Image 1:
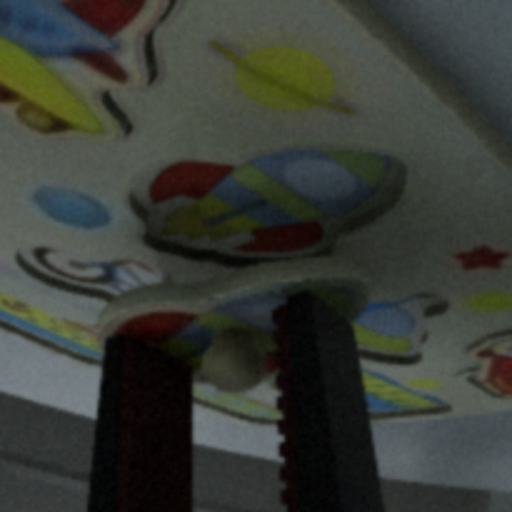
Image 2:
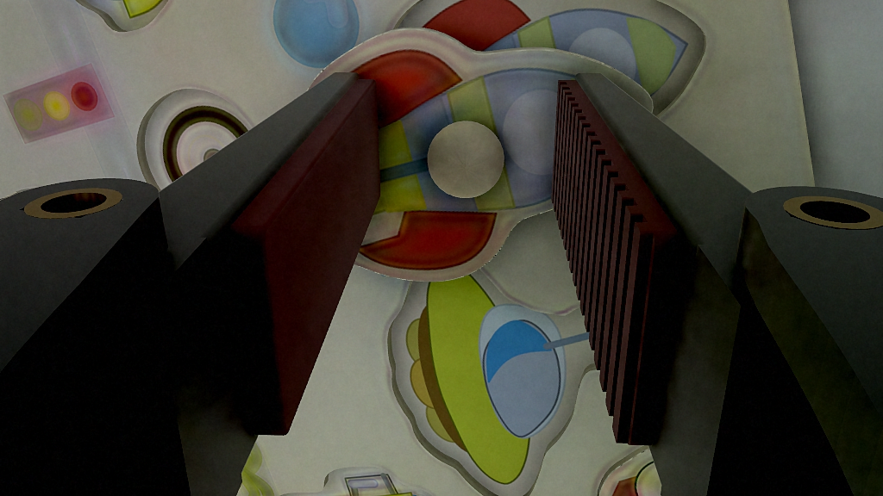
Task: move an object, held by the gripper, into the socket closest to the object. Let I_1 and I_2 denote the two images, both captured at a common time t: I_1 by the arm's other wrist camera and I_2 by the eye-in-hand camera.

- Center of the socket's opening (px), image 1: (256,216)
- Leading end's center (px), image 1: (225,321)
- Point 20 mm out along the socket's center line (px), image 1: (241,304)
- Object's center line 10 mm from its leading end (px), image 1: (224,365)
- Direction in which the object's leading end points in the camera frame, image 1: [0.00, -0.78, 0.63]
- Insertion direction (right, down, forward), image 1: [0.16, -0.82, 0.55]
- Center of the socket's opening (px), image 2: (515,91)
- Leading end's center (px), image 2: (450,151)
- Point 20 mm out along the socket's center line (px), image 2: (499,106)
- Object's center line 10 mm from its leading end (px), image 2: (448,165)
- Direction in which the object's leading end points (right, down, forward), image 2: [0.05, -0.35, 0.94]
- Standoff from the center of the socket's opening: 20 mm
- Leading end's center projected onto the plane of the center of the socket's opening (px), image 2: (471,131)
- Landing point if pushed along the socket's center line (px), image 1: (240,239)

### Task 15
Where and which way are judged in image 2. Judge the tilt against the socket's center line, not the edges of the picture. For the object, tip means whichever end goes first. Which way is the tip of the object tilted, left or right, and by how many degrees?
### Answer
Left, 10.9 degrees

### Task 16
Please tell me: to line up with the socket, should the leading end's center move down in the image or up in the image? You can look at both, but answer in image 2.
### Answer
Up

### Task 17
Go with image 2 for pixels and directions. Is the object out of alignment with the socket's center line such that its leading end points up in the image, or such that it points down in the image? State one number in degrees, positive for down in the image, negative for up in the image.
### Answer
-0.1
